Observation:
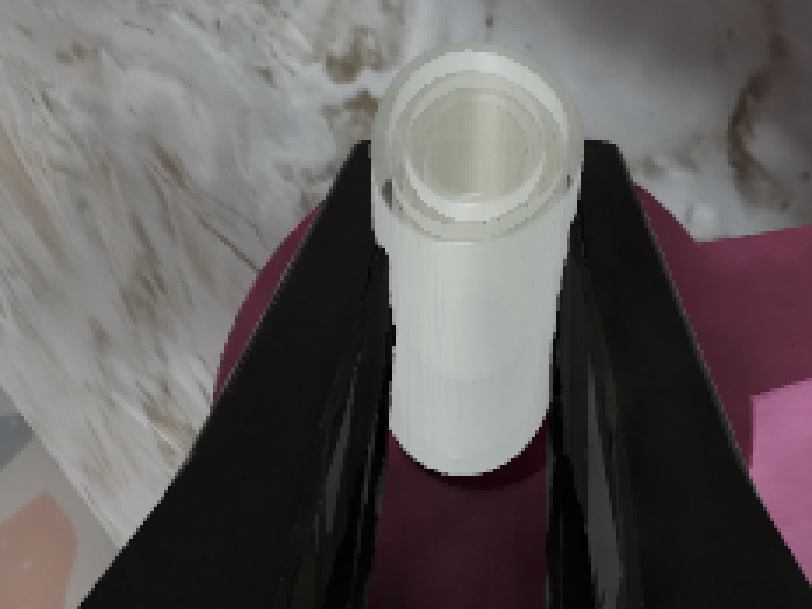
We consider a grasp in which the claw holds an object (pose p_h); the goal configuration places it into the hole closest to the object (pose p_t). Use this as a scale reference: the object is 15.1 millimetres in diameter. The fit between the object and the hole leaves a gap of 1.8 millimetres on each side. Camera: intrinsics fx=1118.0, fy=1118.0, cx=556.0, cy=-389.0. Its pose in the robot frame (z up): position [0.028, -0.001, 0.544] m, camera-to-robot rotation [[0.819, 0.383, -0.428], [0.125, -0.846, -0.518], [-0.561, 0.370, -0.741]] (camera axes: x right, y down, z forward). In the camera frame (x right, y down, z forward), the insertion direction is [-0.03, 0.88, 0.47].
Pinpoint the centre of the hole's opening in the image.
(485,368)
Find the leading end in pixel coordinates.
(466,372)
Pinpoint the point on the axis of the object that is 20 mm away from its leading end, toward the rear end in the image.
(471,254)
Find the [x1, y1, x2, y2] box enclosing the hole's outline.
[379, 265, 590, 489]
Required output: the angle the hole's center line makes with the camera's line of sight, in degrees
28
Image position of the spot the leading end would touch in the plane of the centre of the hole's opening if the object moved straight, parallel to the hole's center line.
(467,387)
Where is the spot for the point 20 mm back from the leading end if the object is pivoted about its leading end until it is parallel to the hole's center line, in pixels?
(465,227)
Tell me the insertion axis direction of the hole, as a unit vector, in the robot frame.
[0.11, -0.99, 0.00]
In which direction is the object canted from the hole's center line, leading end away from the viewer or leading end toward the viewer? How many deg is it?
6 degrees away
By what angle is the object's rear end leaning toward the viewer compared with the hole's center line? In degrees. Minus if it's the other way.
6
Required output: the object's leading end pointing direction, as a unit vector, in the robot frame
[0.03, -1.00, -0.07]
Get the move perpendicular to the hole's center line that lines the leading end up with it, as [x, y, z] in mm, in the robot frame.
[0.4, 0.0, -2.2]
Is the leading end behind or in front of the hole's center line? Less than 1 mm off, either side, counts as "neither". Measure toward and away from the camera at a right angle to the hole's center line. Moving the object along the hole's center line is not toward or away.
In front
